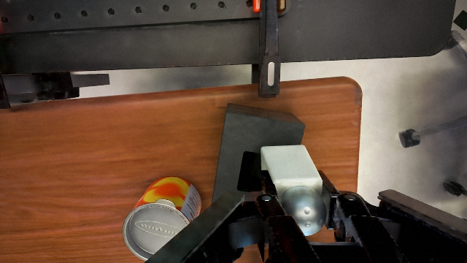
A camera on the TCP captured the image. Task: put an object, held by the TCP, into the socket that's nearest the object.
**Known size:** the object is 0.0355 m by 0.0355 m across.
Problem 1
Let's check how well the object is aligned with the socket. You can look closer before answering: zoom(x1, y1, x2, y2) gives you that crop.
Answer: zoom(190, 63, 390, 263)
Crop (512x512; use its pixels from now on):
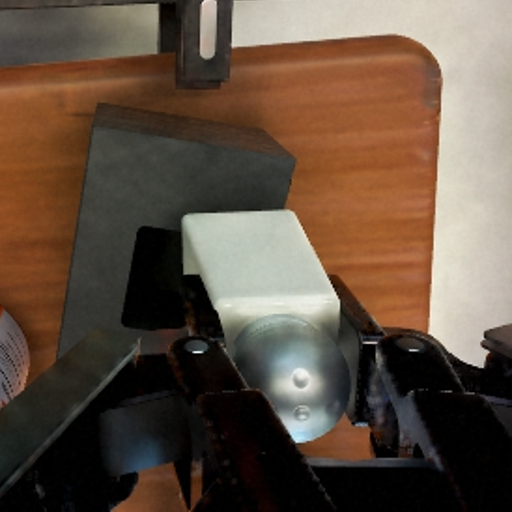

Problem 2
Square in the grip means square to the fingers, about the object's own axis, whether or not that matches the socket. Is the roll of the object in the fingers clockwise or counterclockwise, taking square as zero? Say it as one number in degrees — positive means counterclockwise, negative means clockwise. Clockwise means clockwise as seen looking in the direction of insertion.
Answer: 2

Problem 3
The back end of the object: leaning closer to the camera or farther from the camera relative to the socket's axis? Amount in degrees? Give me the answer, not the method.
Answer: Closer, 1°

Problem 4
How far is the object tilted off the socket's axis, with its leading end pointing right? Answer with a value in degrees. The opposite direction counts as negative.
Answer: 1

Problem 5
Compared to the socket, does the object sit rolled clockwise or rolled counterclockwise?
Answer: Counterclockwise

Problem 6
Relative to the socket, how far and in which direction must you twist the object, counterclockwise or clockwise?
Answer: Twist it 12° clockwise.

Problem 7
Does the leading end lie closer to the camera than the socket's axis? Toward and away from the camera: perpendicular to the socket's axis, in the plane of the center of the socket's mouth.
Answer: Yes

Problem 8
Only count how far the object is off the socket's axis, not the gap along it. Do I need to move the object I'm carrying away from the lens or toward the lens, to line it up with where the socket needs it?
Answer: I need to move it away from the lens.
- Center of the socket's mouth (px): (183, 285)
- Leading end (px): (237, 263)
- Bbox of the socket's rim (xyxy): [119, 224, 250, 342]
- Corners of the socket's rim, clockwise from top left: (138, 224), (250, 242), (226, 342), (119, 326)
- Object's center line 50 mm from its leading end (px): (271, 341)
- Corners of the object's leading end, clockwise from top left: (181, 213), (294, 208), (292, 312), (184, 315)
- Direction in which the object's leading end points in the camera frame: [0.03, -0.25, 0.97]
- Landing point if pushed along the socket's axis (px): (233, 252)
